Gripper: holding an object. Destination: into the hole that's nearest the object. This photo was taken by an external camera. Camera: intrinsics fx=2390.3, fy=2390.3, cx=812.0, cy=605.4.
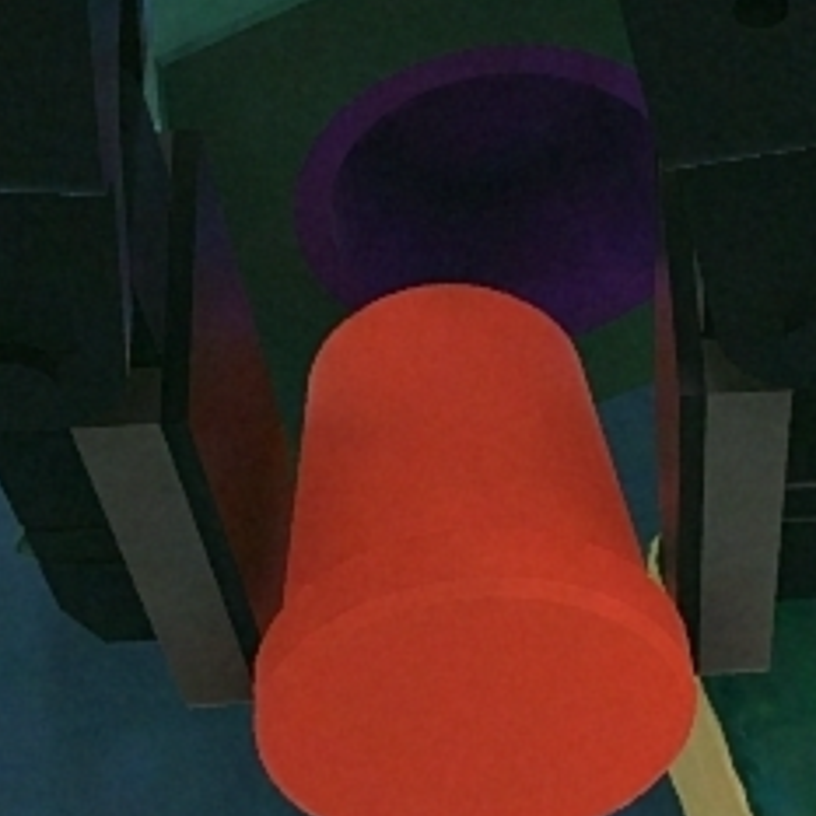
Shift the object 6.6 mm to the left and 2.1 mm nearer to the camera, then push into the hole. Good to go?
No. That move goes the wrong way. Tilt the object's tail end 5 degrees further from the camera, pivoting on its leading end. Move the object 6.6 mm to the right and 2.1 mm nearer to the camera. Then slide it straight in.
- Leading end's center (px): [446, 379]
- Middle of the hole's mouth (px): [506, 207]
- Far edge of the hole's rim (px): [522, 326]
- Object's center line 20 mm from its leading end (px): [465, 576]
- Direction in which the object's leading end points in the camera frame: [-0.17, -0.75, 0.64]
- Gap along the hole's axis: 15.1 mm
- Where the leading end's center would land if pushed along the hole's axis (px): [426, 237]
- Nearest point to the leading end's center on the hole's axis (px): [530, 349]
